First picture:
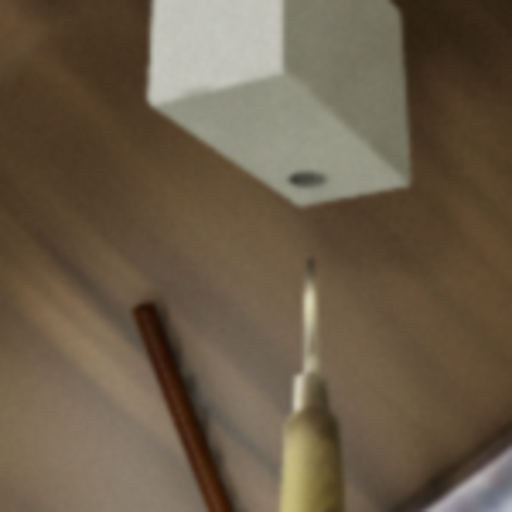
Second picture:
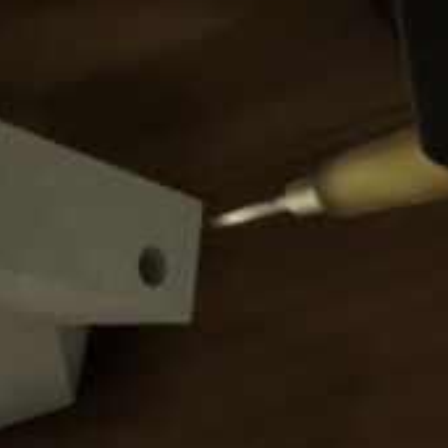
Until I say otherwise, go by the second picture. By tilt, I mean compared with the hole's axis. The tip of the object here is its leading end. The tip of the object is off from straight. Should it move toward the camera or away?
toward
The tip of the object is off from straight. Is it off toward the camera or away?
away
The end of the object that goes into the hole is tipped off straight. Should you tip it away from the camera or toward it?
toward
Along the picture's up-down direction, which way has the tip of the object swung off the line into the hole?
Downward
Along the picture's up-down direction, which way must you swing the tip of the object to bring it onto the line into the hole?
Upward
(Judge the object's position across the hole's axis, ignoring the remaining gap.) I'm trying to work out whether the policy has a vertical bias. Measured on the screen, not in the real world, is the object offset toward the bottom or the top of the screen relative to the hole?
Top
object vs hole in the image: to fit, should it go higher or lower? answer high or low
low
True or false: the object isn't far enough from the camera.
True
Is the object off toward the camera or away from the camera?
toward the camera
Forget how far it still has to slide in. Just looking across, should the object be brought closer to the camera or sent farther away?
farther away
